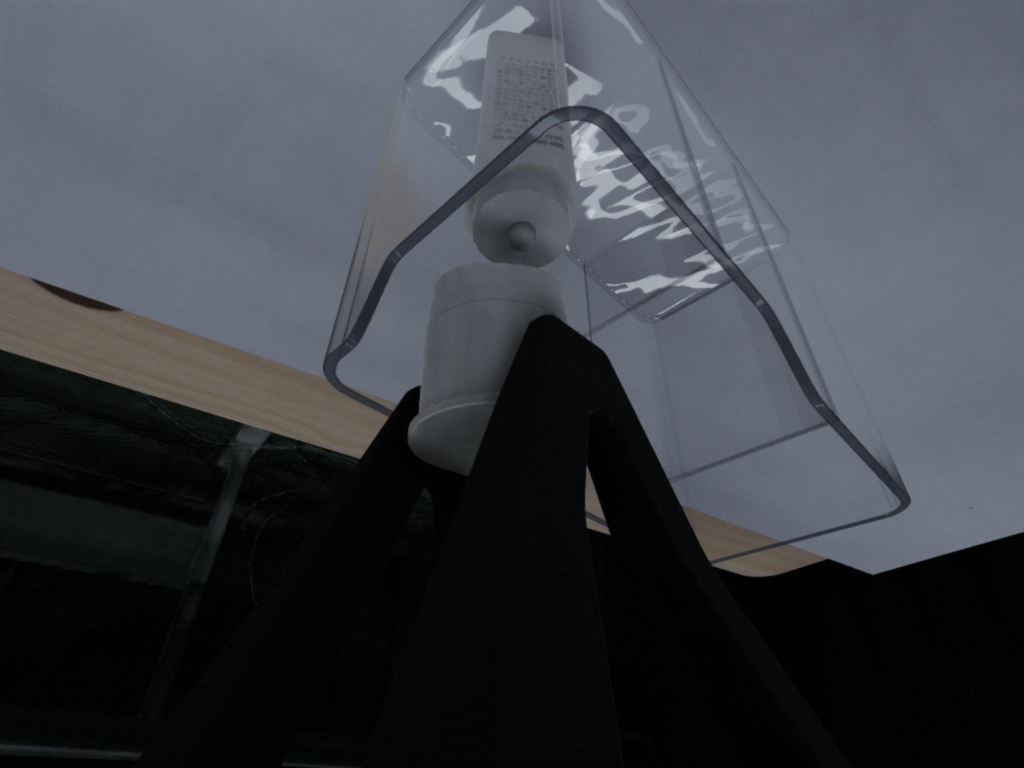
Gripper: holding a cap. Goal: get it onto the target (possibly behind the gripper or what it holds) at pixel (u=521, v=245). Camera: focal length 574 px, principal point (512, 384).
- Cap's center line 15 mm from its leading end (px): (497, 381)

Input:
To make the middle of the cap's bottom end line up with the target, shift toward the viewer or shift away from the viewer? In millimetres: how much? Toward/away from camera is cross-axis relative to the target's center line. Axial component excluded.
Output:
Toward, 0.4 mm
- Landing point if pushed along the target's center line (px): (499, 247)

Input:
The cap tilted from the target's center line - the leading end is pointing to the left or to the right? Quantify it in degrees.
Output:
Left, 2°
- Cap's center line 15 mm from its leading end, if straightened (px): (494, 375)
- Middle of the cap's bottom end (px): (497, 307)
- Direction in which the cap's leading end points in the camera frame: [-0.02, -0.86, 0.51]

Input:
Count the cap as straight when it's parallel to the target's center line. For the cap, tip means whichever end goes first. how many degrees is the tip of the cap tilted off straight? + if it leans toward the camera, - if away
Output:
+7°

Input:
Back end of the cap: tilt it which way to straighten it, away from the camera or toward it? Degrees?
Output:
Toward the camera, 7°
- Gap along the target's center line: 16.1 mm
